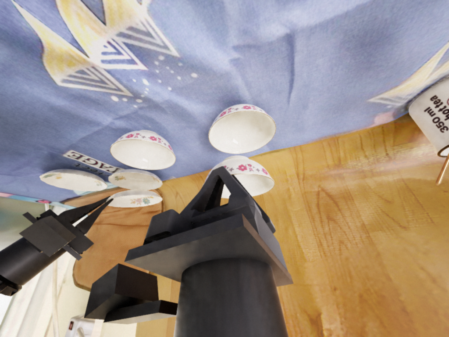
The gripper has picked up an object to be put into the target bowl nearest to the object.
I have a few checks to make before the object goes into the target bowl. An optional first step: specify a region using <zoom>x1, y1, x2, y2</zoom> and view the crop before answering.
<zoom>180, 60, 310, 190</zoom>
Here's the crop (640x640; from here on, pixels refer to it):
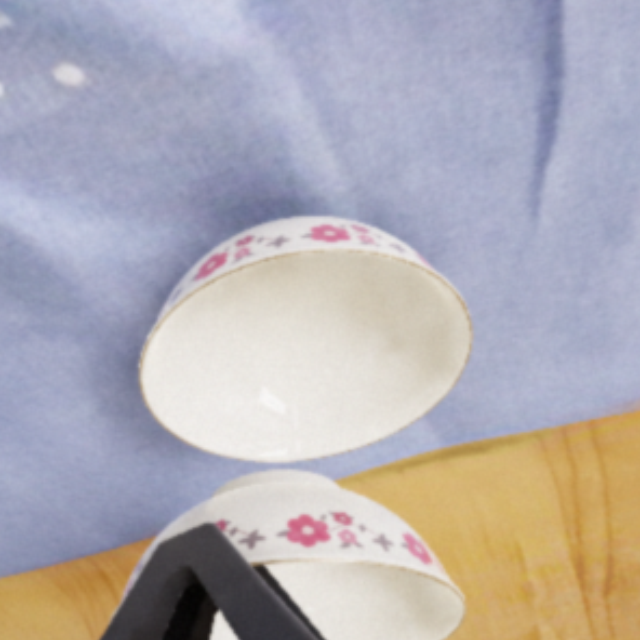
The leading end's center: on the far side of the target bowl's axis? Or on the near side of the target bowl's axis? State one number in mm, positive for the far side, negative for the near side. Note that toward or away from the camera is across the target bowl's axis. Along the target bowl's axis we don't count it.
17
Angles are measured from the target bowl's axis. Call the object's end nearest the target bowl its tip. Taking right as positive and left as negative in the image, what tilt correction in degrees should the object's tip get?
-2°
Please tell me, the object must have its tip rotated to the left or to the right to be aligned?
To the left.
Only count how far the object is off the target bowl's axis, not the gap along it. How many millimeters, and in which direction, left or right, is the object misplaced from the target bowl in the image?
12 mm, left
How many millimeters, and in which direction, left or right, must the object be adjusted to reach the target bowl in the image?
12 mm, right
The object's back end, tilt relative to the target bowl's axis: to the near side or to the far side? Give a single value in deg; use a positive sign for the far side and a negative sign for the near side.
-1
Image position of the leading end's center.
(275, 504)
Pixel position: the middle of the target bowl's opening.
(303, 375)
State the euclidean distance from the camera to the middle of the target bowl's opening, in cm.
22.1 cm
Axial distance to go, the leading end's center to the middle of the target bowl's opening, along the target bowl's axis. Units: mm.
30 mm
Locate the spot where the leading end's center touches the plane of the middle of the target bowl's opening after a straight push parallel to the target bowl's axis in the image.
(265, 416)
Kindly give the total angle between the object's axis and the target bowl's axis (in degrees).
2 deg
